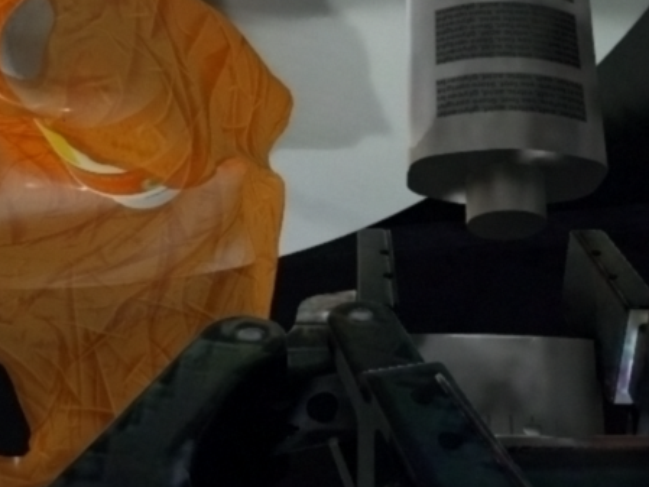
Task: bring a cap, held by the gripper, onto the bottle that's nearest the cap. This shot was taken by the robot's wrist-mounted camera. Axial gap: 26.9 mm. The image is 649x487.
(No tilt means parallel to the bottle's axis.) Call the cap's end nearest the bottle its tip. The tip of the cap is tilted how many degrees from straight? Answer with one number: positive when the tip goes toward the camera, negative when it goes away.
+7°
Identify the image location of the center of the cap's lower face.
(485, 341)
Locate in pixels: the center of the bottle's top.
(506, 225)
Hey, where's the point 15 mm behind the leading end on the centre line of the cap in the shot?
(486, 413)
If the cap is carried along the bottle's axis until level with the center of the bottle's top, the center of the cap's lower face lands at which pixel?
(480, 226)
